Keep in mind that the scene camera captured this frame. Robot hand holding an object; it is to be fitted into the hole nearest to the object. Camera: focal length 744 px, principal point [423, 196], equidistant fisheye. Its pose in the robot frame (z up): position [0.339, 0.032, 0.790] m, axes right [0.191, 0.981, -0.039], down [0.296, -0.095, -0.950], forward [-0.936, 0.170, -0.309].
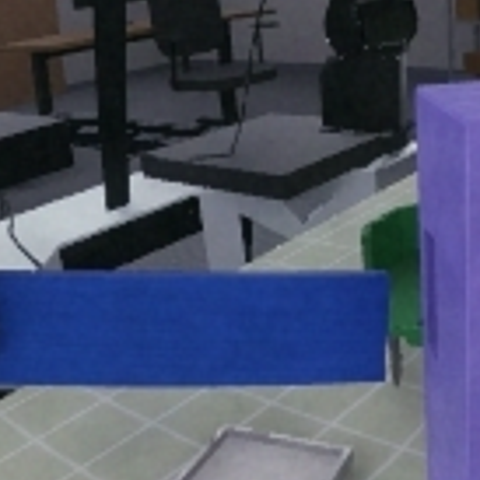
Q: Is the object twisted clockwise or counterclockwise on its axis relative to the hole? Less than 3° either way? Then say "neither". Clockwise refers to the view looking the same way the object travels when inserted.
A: Counterclockwise
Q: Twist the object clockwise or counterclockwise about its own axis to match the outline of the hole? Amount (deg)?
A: Clockwise, 8°
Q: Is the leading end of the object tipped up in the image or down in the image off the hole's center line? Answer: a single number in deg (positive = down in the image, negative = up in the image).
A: +7
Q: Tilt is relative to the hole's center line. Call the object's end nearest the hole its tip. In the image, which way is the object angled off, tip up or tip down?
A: Tip down
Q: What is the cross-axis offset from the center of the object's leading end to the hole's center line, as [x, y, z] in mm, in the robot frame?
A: [11.7, 1.2, 11.2]
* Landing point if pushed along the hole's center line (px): [416, 321]
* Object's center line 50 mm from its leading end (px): [145, 330]
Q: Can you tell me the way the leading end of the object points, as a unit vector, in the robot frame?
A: [-0.06, 0.99, -0.12]
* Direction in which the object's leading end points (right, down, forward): [0.97, 0.01, 0.26]
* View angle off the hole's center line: 75°
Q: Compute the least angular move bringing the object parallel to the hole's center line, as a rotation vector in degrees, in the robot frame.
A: [7, 1, 3]
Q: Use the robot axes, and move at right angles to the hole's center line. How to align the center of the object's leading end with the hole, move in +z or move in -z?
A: +z
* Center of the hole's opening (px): [431, 296]
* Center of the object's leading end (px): [386, 326]
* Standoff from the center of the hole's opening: 6.7 mm
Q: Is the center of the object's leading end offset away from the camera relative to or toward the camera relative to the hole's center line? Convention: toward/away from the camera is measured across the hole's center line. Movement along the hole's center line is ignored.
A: Away
